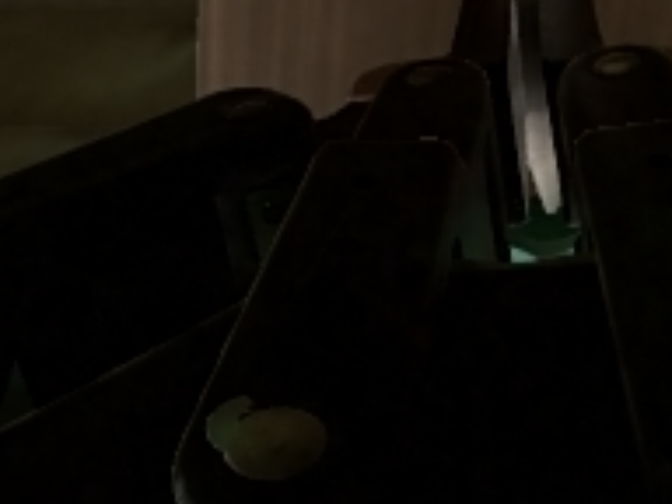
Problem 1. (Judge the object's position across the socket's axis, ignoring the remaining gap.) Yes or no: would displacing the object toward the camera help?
Yes
